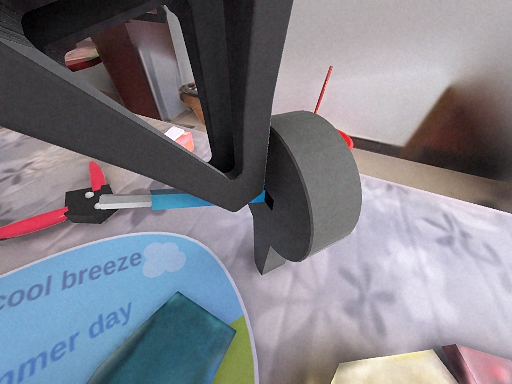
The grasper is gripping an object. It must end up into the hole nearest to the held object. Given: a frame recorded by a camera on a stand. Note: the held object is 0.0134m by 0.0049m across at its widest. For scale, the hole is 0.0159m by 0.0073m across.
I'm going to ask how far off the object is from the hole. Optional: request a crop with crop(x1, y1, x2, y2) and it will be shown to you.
crop(90, 100, 290, 300)
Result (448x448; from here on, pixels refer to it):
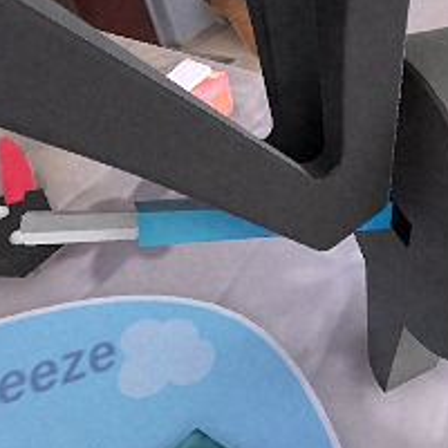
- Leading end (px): [372, 205]

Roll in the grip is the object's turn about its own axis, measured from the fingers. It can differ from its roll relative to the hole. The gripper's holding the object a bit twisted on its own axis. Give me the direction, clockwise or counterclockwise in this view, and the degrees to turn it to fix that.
Clockwise, 12°
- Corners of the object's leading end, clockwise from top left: [357, 186], [392, 202], [390, 228], [355, 209]
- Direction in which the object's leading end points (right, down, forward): [0.86, -0.06, 0.50]
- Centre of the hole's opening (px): [389, 210]
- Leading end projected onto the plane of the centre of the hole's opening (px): [387, 200]

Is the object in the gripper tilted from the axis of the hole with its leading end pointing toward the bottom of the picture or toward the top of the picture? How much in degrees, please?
Down, 13°

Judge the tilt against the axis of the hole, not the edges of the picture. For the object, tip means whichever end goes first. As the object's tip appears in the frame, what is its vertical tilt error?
Tip tilted down
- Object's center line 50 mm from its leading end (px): [45, 228]

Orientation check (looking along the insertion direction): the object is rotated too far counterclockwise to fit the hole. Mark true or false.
True

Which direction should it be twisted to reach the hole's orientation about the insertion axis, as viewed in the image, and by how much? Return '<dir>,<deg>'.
clockwise,27
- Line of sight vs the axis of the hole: 68°

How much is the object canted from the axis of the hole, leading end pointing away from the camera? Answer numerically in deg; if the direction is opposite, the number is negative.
12

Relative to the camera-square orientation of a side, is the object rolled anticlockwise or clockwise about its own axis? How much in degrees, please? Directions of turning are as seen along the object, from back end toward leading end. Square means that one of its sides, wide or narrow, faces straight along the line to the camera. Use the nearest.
Clockwise, 17°
